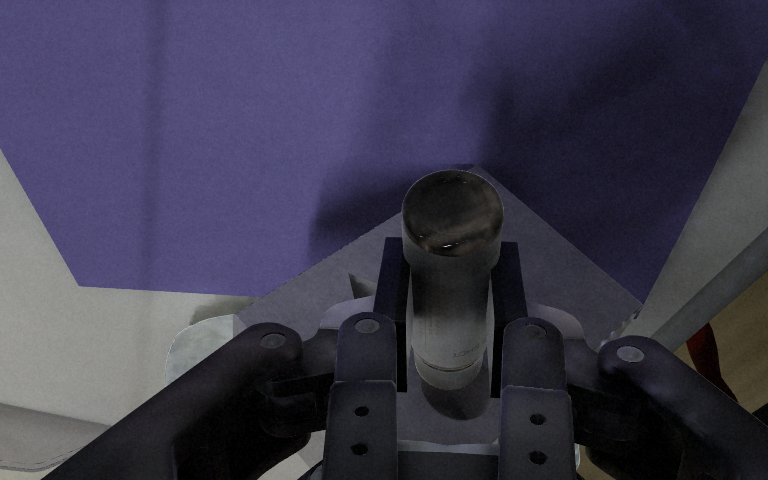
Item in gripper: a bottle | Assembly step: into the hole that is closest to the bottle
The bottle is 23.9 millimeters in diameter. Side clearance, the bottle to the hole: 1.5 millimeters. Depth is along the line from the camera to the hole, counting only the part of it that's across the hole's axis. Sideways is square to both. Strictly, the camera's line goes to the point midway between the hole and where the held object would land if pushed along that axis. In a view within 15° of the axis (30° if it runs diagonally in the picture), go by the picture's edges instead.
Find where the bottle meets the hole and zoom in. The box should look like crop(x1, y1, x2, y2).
crop(340, 120, 700, 480)
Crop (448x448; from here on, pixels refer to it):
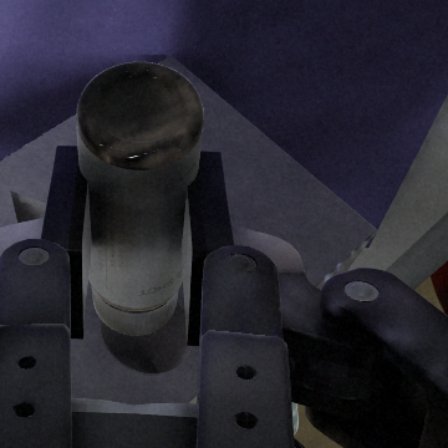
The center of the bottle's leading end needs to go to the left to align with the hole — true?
no
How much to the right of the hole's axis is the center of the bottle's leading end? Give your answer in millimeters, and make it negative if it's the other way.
-6.4
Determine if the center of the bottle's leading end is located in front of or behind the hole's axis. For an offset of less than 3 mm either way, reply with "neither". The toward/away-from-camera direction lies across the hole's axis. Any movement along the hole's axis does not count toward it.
in front
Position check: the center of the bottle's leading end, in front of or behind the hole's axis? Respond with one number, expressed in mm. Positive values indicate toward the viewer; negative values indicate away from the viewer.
+12.4
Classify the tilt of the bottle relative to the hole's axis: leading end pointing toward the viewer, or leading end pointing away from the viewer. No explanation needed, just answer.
away
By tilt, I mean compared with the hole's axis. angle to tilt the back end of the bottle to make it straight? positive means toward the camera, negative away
-7°
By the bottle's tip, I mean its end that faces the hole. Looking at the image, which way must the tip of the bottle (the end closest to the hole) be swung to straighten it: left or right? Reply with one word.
left
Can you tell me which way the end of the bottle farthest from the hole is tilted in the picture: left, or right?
Left
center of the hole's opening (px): (146, 329)
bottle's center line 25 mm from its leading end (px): (135, 248)
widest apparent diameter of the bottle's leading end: 84 px
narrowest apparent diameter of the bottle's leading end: 75 px
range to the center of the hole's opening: 27.4 cm
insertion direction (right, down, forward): [-0.15, 0.61, 0.78]
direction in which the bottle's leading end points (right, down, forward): [0.06, 0.59, 0.81]
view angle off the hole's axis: 31 deg
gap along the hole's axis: 31.4 mm
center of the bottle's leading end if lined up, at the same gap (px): (174, 272)
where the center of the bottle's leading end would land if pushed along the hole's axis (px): (109, 354)
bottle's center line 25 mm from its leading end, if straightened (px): (158, 245)
